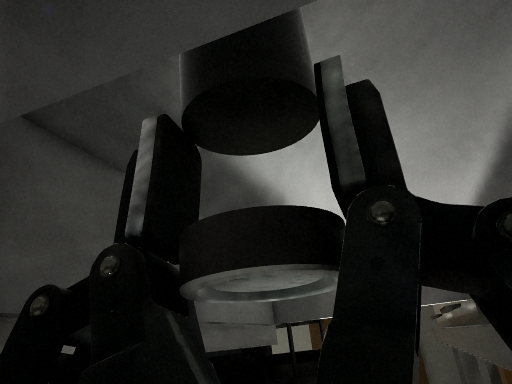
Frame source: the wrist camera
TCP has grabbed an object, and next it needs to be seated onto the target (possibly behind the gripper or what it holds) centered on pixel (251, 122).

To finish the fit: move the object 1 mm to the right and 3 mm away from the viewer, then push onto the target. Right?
Yes. It's already straight, so go ahead.
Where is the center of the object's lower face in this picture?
(262, 236)
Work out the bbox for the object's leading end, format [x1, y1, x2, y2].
[179, 205, 344, 257]
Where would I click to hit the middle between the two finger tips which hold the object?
(247, 107)
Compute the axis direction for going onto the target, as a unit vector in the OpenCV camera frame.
[-0.10, -0.92, 0.38]
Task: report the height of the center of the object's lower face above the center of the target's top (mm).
35
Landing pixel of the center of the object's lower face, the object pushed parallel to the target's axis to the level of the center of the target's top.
(249, 116)
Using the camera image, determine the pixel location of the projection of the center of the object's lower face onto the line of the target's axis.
(265, 239)
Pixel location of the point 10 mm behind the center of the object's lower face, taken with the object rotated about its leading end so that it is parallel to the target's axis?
(267, 277)
